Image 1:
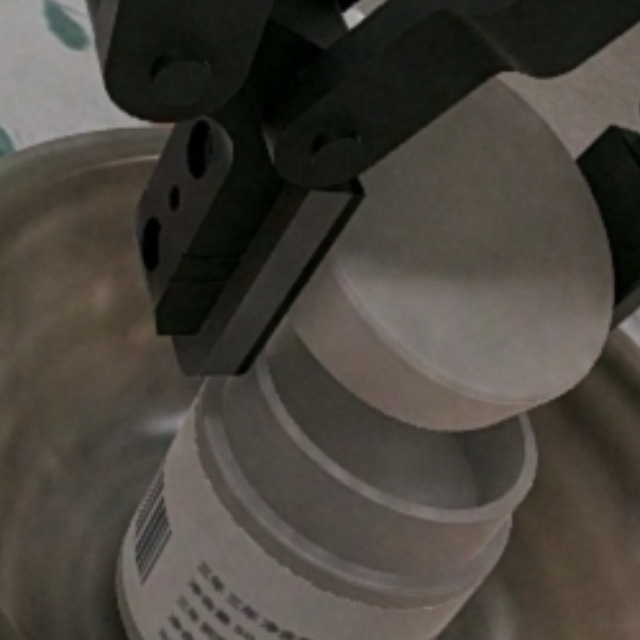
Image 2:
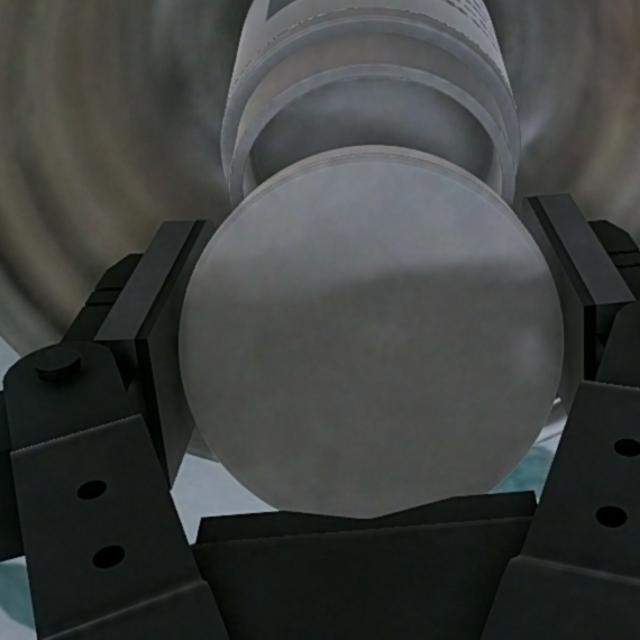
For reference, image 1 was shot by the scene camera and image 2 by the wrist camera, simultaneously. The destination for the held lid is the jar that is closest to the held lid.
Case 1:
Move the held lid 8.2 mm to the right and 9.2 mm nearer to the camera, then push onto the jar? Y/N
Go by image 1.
No. Tilt the held lid's tail end 18.3 degrees to the left and 18.0 degrees further from the camera, pivoting on its leading end. Then make that move, and slide it straight on.
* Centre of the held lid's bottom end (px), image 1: [418, 249]
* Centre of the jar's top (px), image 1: [400, 390]
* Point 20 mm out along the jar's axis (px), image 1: [471, 282]
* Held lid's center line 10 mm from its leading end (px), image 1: [464, 219]
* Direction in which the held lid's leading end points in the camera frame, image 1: [-0.57, 0.41, 0.71]
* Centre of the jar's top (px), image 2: [373, 192]
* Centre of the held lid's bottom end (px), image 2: [373, 322]
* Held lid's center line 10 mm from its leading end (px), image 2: [372, 341]
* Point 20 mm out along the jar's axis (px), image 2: [376, 275]
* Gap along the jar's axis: 14.9 mm
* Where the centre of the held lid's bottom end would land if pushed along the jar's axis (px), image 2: [371, 258]
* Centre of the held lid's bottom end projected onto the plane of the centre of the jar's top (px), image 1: [370, 327]

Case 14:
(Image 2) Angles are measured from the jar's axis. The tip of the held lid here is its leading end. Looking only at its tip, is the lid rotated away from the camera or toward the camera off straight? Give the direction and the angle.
Away from the camera, 25.5°

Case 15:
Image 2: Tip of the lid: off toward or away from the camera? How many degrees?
Away, 25.5°

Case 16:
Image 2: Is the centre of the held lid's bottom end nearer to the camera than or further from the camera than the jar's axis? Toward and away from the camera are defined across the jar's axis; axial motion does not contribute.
Further

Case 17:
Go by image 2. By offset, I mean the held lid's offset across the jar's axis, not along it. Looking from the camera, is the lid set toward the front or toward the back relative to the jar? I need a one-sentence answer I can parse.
It is set toward the back.
